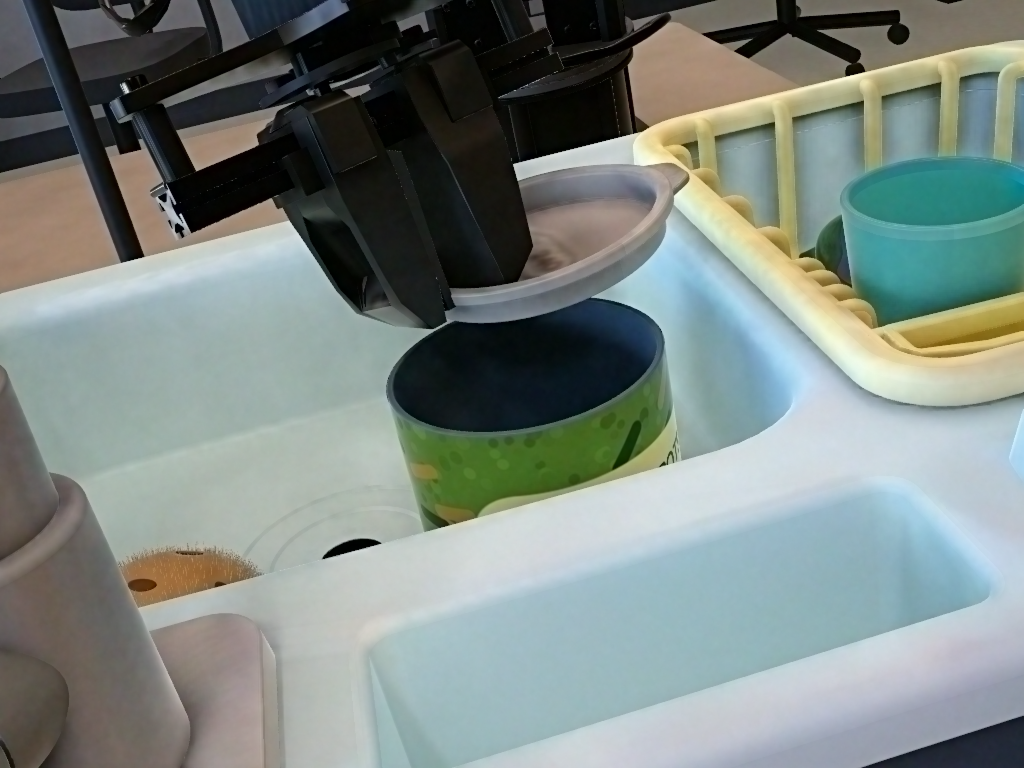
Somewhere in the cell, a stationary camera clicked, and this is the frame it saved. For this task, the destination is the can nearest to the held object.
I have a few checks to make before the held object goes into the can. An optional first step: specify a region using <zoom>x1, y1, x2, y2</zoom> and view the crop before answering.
<zoom>150, 0, 770, 620</zoom>
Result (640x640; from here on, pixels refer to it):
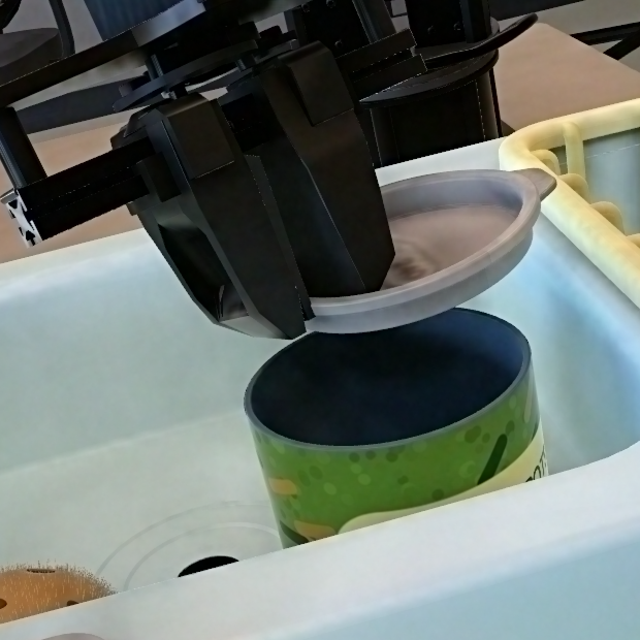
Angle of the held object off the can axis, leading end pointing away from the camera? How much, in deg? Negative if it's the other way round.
+0.6
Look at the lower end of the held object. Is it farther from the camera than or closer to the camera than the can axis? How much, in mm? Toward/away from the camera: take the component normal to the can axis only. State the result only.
Farther, 23.9 mm
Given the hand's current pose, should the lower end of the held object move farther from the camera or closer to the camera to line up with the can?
Closer
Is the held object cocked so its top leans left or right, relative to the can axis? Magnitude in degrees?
Left, 6.8°
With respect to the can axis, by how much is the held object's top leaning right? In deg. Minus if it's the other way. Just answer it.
-6.8
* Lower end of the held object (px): (408, 267)
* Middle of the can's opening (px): (385, 370)
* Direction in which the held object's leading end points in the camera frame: [0.30, 0.83, 0.48]
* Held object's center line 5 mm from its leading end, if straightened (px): (404, 247)
